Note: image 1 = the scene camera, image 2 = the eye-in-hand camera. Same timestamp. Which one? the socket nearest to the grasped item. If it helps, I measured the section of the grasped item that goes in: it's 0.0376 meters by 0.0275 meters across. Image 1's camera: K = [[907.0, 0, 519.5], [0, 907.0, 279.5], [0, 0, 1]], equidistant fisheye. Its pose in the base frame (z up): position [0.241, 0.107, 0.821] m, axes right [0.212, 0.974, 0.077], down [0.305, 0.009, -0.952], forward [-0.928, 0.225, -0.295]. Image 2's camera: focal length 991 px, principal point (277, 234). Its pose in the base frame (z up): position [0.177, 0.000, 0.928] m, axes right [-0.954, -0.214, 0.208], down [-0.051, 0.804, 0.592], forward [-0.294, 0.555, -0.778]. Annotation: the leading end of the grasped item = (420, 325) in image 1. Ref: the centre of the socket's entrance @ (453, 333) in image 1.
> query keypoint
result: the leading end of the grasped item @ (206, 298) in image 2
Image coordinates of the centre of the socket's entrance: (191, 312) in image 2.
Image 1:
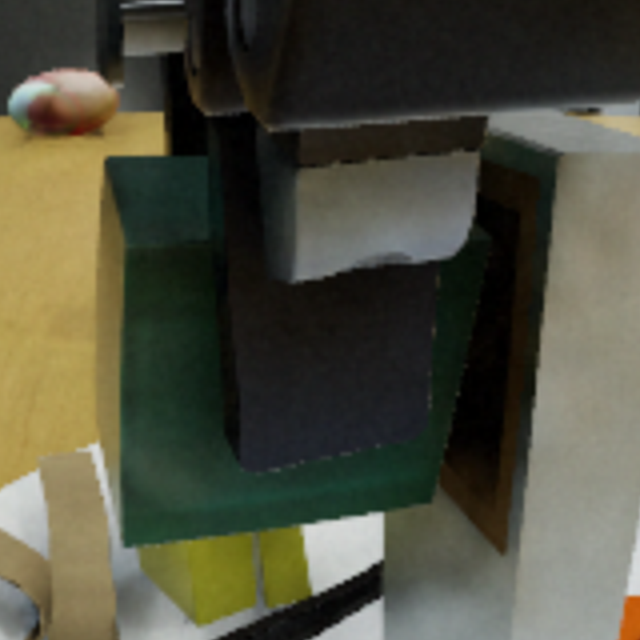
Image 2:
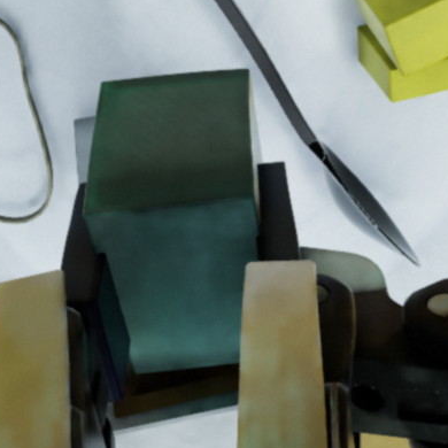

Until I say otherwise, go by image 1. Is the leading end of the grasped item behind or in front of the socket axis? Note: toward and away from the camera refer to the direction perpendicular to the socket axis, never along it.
Behind
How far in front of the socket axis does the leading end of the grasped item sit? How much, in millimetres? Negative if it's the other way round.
-3.1
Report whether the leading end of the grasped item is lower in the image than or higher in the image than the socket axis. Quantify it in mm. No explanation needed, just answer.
Higher, 1.4 mm
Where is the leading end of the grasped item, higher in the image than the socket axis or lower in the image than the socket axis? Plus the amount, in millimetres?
Higher, 1.4 mm
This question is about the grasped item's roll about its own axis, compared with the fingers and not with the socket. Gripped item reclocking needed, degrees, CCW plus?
+2°
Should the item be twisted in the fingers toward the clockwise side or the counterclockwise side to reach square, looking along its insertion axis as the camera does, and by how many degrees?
the counterclockwise side, 2 degrees
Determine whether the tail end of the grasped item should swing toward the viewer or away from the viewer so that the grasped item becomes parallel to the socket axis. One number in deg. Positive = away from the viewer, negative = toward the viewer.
3
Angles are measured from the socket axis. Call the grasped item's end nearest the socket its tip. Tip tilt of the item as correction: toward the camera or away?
As correction, the tip should be tilted 3° toward the camera.
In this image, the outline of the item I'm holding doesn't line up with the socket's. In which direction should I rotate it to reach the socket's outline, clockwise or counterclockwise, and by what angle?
Counterclockwise, 10°.
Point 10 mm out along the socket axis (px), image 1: (380, 341)
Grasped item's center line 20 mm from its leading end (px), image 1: (271, 335)
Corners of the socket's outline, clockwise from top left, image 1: (416, 163), (521, 214), (495, 516), (404, 419)
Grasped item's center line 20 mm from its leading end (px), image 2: (190, 222)
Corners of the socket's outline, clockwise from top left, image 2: (114, 267), (244, 241), (279, 365), (128, 396)
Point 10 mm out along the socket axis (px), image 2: (184, 274)
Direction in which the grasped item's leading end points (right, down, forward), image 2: [0.10, 0.74, 0.67]
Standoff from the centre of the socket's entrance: 3.1 mm
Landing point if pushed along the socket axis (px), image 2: (208, 309)
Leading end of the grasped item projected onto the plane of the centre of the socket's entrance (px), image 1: (442, 323)
